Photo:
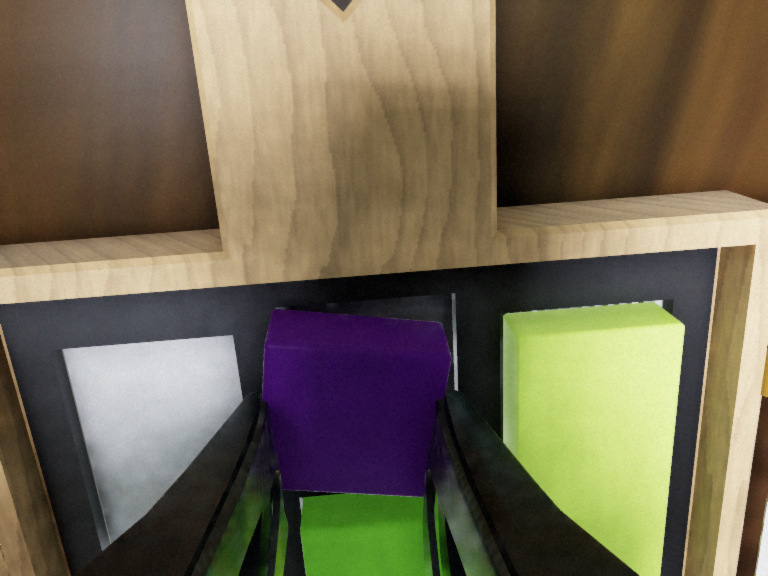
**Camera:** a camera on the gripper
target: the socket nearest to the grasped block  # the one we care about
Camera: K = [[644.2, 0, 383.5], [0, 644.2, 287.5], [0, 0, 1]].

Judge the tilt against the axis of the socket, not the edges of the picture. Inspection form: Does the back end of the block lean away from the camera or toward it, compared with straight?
The back end leans 6° away from the camera.
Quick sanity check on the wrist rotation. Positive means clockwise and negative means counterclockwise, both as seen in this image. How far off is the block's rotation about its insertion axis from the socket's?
10°
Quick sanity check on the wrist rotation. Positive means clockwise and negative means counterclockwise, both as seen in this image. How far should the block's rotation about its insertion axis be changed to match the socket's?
-10°
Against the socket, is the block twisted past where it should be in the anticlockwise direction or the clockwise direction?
clockwise
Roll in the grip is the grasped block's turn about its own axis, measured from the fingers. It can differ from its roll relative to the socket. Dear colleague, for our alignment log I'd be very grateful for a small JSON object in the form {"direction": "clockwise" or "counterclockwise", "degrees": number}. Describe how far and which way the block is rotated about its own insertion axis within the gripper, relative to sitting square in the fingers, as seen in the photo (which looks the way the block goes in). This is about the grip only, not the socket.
{"direction": "clockwise", "degrees": 6}
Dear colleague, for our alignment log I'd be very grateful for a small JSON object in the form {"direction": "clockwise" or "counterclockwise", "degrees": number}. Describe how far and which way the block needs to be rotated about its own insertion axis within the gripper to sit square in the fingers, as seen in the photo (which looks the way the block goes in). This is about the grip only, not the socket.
{"direction": "counterclockwise", "degrees": 6}
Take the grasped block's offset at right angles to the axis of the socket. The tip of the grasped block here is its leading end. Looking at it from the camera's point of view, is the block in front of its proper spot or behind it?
front
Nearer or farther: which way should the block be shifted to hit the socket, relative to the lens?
Farther
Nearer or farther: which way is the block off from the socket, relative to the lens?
Nearer
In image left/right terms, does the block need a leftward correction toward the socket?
No
